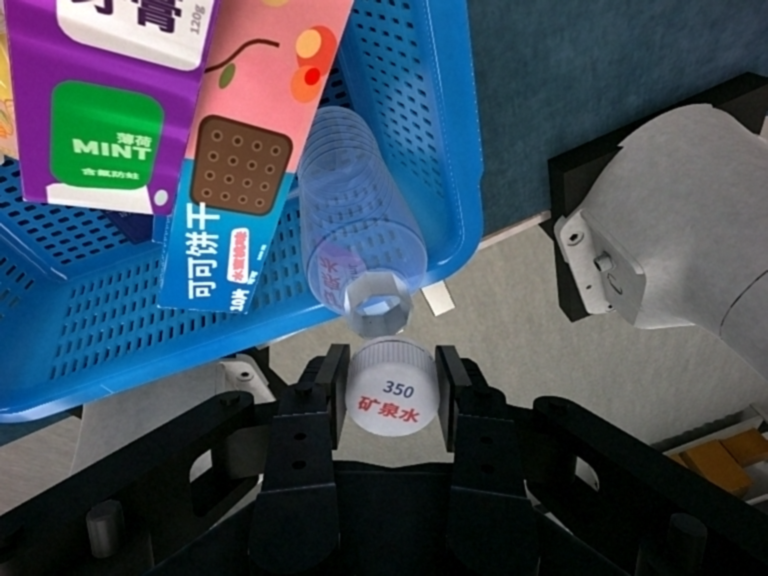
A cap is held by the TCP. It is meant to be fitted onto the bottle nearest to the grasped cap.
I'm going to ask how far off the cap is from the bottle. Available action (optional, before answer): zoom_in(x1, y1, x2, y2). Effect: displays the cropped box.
zoom_in(270, 240, 460, 430)
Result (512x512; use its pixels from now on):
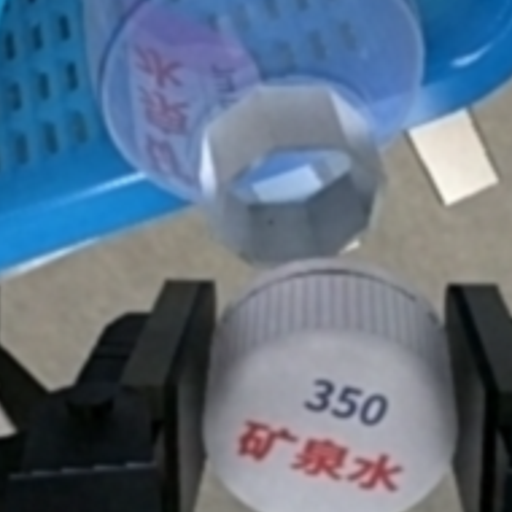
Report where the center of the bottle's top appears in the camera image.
[300, 208]
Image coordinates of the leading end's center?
[329, 355]
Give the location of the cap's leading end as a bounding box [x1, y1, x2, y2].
[212, 257, 447, 445]
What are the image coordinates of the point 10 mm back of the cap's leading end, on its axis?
[329, 403]
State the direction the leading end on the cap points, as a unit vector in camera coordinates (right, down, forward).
[0.01, -0.45, 0.89]
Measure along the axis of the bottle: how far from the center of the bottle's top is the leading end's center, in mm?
20.7 mm
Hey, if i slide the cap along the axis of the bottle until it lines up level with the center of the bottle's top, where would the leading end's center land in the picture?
[300, 247]
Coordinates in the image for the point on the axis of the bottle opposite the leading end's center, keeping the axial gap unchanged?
[330, 317]
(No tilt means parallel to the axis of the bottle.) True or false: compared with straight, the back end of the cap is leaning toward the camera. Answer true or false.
true
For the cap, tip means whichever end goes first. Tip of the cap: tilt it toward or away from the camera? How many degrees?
Toward, 17°
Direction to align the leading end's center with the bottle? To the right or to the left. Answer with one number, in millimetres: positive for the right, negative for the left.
1.6
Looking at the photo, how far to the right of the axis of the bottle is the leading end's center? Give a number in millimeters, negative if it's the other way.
-1.6
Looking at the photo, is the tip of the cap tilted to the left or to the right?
To the right.
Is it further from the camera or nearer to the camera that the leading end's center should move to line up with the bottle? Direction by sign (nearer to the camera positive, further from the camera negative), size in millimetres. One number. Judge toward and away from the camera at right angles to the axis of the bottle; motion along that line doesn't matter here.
8.3
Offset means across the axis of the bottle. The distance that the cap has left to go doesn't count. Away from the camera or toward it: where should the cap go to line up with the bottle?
Toward it
